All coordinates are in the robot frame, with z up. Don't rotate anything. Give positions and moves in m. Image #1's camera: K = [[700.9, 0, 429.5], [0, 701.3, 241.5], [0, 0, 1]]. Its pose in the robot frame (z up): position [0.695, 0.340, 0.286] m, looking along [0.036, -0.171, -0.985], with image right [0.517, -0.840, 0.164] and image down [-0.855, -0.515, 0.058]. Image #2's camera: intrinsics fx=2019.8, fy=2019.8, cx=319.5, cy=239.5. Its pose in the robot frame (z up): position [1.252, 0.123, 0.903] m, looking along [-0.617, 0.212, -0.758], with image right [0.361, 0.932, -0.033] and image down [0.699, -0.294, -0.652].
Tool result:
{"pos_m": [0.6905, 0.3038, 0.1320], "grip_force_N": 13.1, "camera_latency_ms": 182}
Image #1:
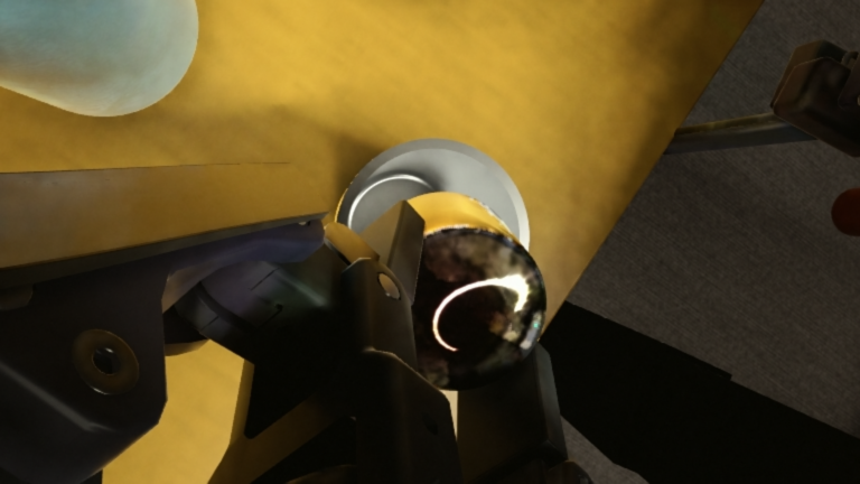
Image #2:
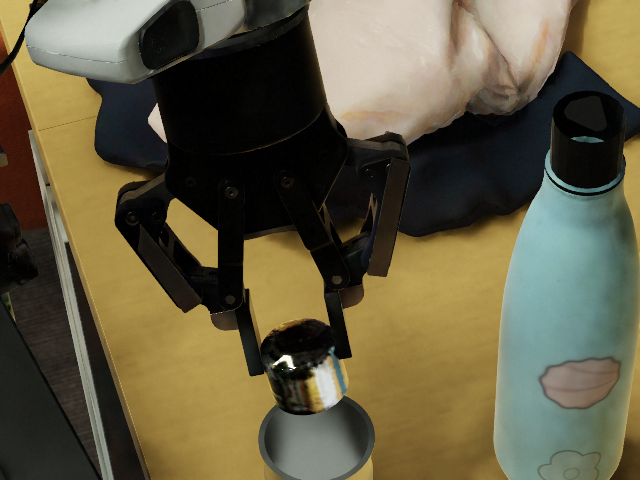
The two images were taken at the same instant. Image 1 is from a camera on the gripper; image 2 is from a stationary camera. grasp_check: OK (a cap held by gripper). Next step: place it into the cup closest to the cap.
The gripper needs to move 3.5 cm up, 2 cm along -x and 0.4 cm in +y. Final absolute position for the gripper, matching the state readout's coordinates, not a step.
[0.6705, 0.3078, 0.1670]
